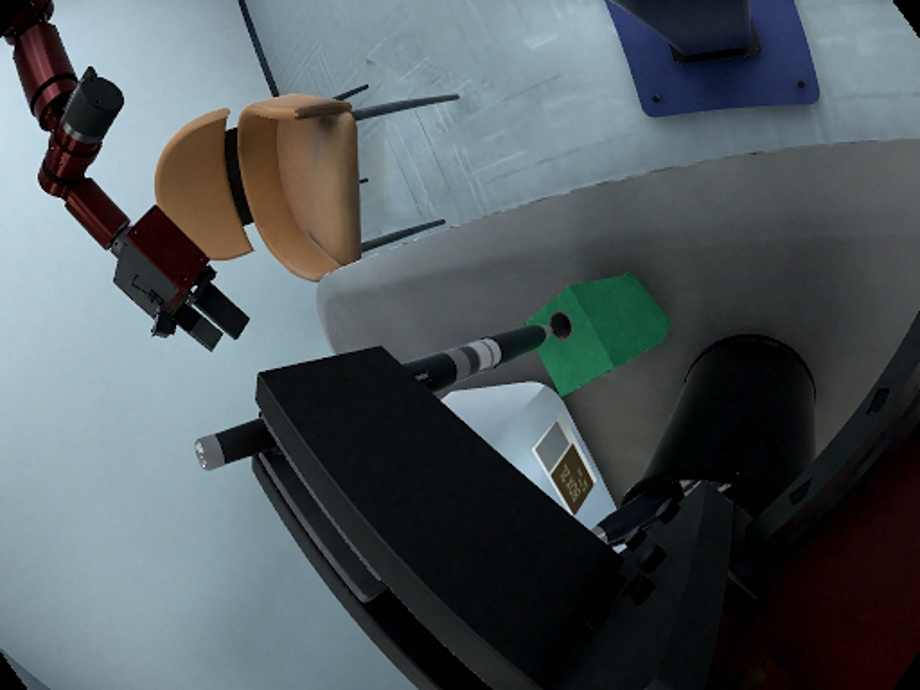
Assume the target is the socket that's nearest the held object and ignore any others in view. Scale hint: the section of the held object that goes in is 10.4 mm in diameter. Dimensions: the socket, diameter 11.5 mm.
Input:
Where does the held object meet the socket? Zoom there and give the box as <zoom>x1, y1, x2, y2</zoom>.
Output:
<zoom>470, 230, 650, 410</zoom>
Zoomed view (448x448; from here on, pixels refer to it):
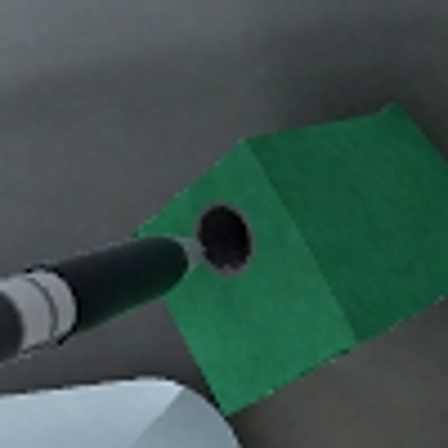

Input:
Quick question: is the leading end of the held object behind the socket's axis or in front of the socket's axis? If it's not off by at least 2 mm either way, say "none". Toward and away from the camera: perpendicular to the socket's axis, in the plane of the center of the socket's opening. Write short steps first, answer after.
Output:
Leading end at [198, 249], socket at [223, 238]
Gap along the axis ≈ 2.0 mm
Pushed straight in, it lands at [204, 246]
Its miss has a component of 20.5 px away from the viewer
Scale that way ≈ 4.22 px/mm
Offset = 20.5 / 4.22 = 4.9 mm
Answer: Behind

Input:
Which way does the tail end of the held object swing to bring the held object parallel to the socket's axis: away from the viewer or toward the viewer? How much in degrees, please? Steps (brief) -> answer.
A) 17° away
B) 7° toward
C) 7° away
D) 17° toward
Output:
If it were straight, the held object would be seen about 42° from end-on
It's seen about 25° from end-on
Its tail end leans 42 - 25 = 17° toward the viewer, so its leading end points away from the viewer
Answer: A
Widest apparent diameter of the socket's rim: 65 px
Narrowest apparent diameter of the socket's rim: 49 px
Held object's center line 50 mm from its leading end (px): [52, 303]
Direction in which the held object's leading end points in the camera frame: [0.59, -0.18, 0.79]
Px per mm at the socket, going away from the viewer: 4.3
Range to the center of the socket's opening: 16.9 cm
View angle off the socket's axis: 40°
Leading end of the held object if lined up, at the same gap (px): [217, 241]
